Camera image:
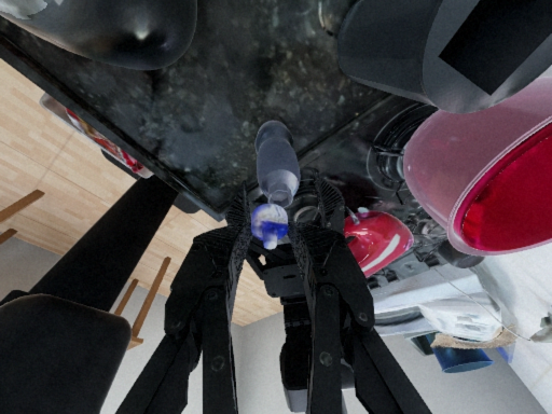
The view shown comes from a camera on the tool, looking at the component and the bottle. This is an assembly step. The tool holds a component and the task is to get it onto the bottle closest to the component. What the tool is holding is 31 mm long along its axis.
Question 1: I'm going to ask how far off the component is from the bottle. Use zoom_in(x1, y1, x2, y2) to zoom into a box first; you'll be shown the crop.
zoom_in(210, 160, 320, 270)
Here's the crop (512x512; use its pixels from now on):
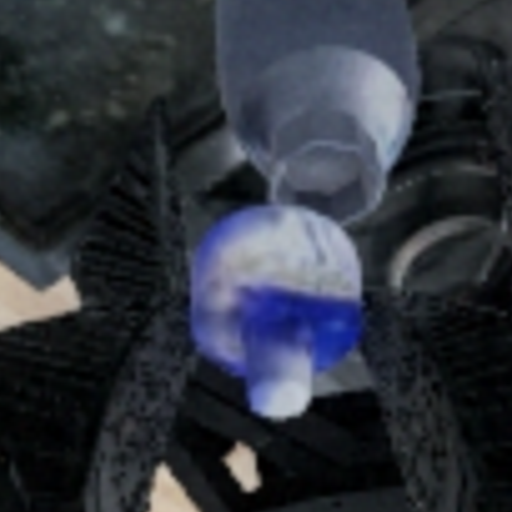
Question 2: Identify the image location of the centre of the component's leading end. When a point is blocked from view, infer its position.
(276, 268)
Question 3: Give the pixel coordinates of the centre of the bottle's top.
(325, 187)
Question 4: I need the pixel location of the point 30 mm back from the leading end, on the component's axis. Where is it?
(278, 394)
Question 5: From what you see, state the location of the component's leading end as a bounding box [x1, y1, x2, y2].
[193, 202, 357, 326]
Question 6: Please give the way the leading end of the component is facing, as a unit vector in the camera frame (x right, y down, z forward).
[-0.04, -0.61, 0.79]
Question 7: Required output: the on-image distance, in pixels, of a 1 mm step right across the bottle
4.7
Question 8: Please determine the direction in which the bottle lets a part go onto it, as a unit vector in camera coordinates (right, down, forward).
[-0.06, -0.63, 0.78]
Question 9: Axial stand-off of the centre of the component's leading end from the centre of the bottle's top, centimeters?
3.0 cm
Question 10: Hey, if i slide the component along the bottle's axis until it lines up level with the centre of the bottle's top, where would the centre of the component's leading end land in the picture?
(271, 172)
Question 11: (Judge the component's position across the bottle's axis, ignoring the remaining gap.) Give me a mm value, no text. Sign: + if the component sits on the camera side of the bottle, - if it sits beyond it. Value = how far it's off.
5
